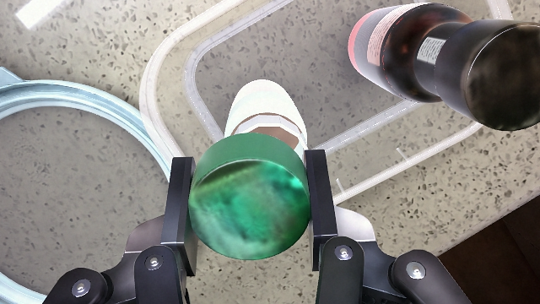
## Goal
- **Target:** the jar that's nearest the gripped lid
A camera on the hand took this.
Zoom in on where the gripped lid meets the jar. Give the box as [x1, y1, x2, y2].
[160, 70, 360, 270]
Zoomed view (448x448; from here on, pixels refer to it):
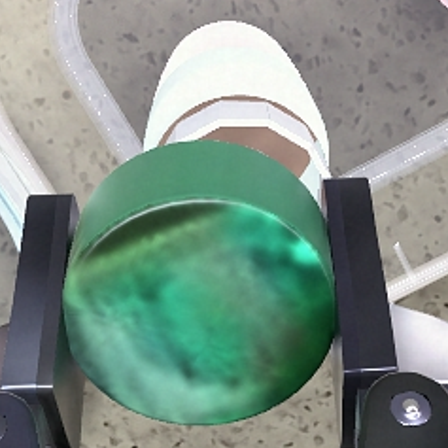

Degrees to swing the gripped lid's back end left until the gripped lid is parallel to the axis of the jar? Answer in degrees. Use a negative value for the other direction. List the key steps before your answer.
Leading end at (202, 255)
10 mm back along its center line: (201, 291)
If it were straight, that would be at (201, 281)
The difference has a component of 1.0 px left
At about 6.59 px/mm, that's 1.0 / 6.59 = 0.2 mm
Its back end leans asin(0.2 / 10) = 1° that way, so its leading end points right
So: -1

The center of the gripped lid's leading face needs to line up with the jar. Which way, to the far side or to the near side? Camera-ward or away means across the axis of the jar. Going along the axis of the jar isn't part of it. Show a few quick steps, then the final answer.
Leading end at (202, 255), jar at (242, 208)
Gap along the axis ≈ 28.9 mm
Pushed straight on, it lands at (203, 197)
Its miss has a component of 12.5 px to the near side
Scale that way ≈ 4.95 px/mm
Offset = 12.5 / 4.95 = 2.5 mm
So: Far side

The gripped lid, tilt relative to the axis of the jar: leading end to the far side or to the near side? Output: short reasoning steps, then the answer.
If it were straight, the gripped lid would be seen about 23° from end-on
It's seen about 33° from end-on
Its back end leans 33 - 23 = 10° to the far side, so its leading end points to the near side
So: Near side
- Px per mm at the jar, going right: 5.2
